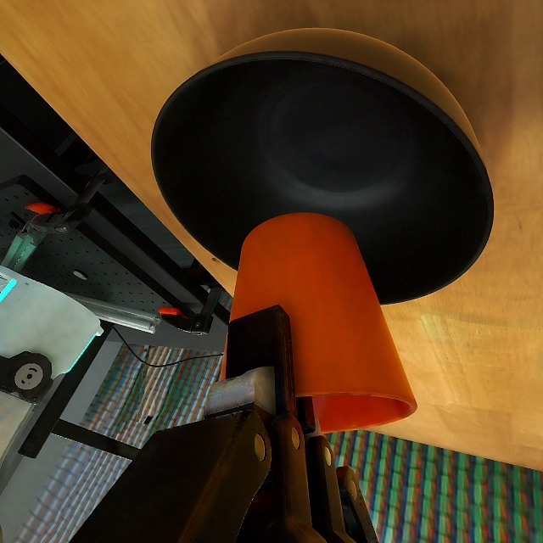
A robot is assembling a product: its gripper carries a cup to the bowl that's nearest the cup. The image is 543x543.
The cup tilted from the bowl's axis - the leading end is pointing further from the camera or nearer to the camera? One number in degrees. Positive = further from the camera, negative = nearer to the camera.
4
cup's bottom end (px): (297, 245)
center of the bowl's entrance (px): (303, 221)
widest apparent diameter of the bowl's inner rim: 344 px
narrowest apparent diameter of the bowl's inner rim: 229 px
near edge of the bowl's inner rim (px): (356, 71)
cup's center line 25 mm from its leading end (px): (301, 288)
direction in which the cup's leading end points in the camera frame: [-0.04, -0.85, 0.53]
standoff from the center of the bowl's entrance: 14.2 mm
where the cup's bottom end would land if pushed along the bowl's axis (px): (305, 224)
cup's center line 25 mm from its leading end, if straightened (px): (283, 286)
